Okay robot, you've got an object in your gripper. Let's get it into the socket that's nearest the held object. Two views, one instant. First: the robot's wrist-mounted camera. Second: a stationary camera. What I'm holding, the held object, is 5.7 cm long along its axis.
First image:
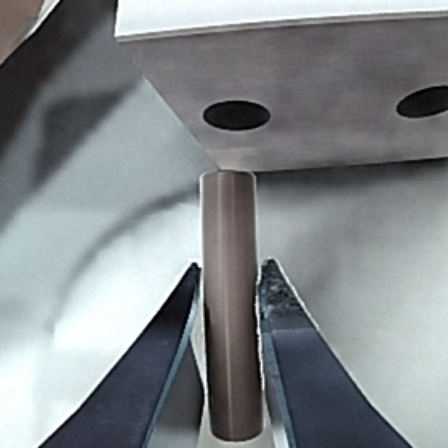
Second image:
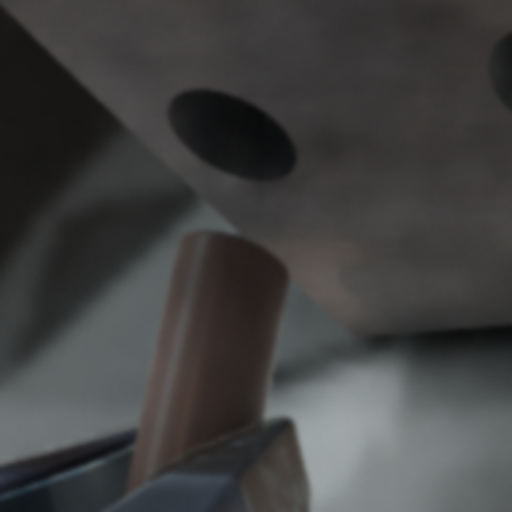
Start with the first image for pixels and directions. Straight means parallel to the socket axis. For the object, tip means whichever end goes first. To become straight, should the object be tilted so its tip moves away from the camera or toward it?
It should be tilted so its tip moves away from the camera.

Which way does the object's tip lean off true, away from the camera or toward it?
Toward

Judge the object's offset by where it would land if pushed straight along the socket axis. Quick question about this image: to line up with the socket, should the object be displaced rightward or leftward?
It should be displaced rightward.

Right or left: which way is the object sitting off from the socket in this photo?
left

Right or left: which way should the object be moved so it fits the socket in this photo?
right

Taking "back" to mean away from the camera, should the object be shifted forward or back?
forward
